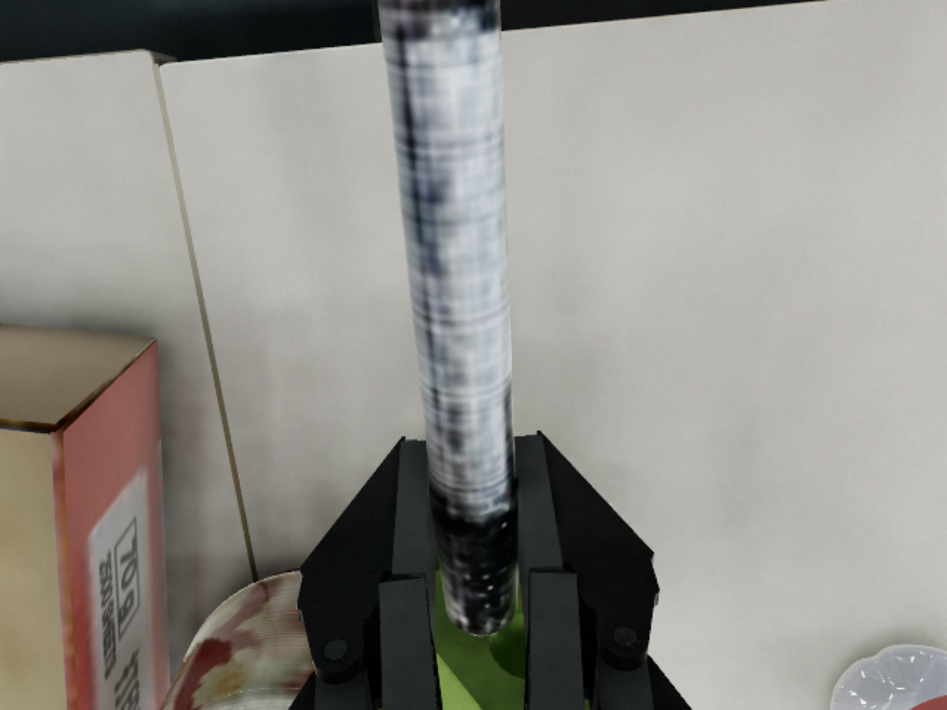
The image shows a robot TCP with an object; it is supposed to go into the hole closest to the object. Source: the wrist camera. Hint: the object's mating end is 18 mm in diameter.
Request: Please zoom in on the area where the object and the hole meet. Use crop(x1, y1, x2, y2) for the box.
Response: crop(300, 330, 670, 700)
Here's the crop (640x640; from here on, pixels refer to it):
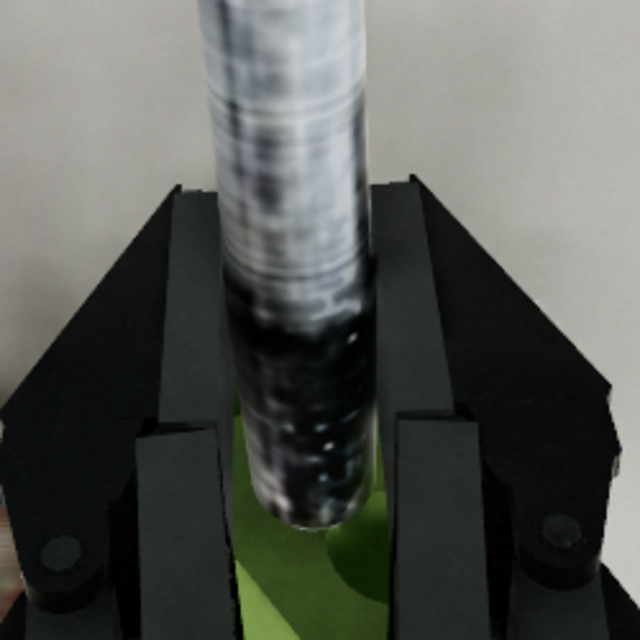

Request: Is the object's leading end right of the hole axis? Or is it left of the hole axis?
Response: left

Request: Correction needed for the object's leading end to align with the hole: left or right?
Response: right

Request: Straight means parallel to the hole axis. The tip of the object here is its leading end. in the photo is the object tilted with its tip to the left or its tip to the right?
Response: right

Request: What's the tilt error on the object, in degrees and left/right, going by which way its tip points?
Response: 8° right

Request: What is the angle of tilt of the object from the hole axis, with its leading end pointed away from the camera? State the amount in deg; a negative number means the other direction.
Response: 2

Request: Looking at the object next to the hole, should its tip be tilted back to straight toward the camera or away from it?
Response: Its tip should be tilted back toward the camera.

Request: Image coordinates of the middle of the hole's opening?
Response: (393, 546)

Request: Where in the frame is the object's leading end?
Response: (315, 490)

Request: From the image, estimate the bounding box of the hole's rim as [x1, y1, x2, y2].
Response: [326, 491, 459, 605]

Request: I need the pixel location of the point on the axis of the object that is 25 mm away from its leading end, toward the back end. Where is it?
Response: (305, 359)

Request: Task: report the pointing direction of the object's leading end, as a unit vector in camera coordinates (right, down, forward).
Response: [0.05, 0.84, 0.55]

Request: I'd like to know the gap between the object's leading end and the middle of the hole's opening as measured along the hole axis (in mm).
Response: 9.4

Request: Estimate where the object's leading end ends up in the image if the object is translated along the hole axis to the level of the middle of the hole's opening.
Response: (308, 534)

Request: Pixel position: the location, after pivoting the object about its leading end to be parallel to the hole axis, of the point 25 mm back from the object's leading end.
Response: (335, 358)
